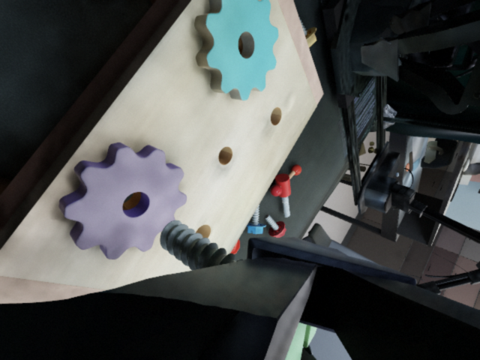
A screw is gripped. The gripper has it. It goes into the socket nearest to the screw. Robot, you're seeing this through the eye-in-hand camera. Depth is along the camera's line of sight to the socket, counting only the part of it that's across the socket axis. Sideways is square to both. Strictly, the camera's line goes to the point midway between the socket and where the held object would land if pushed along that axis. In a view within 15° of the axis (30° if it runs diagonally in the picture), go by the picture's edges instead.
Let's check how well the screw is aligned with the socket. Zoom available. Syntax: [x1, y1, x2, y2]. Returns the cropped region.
[80, 150, 250, 320]
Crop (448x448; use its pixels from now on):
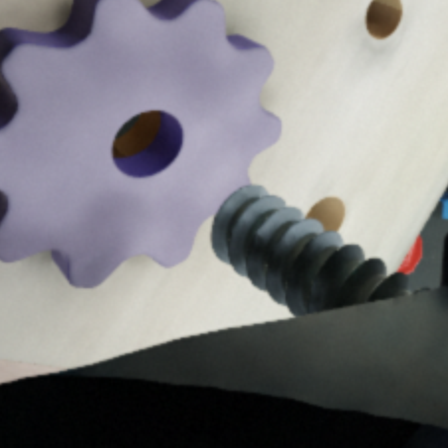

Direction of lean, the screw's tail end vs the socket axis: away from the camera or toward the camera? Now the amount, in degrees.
Away, 3°

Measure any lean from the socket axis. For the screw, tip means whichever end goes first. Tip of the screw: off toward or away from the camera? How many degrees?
Toward, 3°

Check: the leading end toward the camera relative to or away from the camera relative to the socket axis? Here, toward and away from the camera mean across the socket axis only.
Away

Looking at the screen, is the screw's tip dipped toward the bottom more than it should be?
Yes

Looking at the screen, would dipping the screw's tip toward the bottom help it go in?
No
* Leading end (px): x=238, y=214
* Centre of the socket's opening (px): x=149, y=144
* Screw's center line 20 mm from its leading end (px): x=330, y=277
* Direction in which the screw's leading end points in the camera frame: [-0.76, -0.29, 0.58]
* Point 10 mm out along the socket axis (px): x=177, y=167
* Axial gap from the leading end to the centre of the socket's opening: 24.4 mm
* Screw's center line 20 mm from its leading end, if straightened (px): x=320, y=283
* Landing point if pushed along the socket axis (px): x=163, y=152
